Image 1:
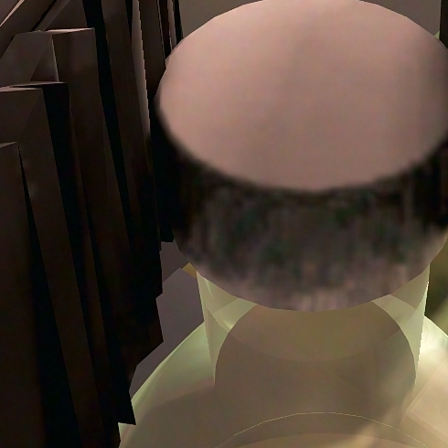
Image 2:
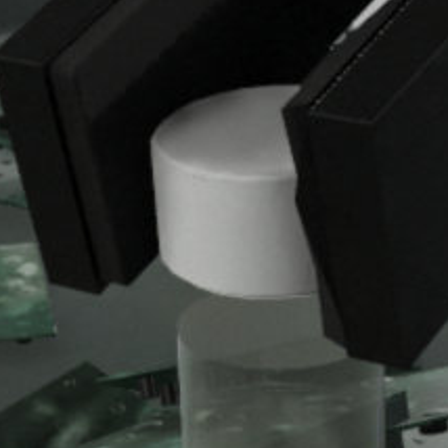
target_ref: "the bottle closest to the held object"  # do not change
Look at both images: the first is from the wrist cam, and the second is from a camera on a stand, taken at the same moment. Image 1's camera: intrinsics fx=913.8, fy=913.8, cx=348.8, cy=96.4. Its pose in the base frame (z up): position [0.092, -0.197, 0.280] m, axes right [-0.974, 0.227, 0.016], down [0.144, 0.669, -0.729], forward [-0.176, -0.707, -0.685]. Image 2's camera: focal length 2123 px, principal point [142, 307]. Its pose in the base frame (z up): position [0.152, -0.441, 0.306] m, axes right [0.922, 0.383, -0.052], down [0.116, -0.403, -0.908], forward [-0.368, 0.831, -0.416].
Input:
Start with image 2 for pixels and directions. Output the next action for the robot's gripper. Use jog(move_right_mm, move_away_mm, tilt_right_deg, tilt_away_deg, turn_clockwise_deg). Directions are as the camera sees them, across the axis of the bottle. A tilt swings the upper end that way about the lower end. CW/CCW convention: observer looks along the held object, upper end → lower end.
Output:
jog(-0.1, -0.1, 2, 2, 0)
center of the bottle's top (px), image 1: [313, 257]
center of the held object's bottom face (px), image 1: [311, 200]
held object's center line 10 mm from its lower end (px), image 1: [311, 116]
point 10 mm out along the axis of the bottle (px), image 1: [312, 187]
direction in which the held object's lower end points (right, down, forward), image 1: [-0.02, 0.76, 0.65]
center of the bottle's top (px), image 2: [279, 323]
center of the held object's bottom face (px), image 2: [279, 250]
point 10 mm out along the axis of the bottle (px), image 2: [277, 236]
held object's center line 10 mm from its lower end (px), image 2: [274, 161]
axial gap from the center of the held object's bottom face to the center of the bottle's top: 8.4 mm
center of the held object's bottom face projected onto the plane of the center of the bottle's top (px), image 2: [281, 322]
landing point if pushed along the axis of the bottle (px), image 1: [312, 259]
